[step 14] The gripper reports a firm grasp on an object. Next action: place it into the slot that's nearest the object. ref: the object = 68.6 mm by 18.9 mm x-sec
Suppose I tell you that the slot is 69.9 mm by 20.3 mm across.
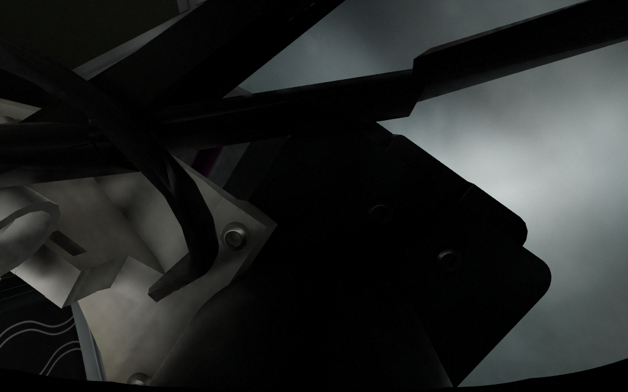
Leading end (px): [237, 173]
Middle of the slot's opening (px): [197, 175]
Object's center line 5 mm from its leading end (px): [243, 178]
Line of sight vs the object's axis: 68°
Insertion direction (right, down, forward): [-0.80, -0.56, 0.22]
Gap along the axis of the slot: 3.11 cm
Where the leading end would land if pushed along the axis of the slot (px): [197, 144]
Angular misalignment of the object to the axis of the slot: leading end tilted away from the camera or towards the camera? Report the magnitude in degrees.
4° towards
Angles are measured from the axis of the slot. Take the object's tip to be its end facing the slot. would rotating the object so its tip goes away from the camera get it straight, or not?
yes
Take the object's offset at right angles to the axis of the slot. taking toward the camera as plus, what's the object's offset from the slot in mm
+21.1 mm
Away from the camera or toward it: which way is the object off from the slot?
toward
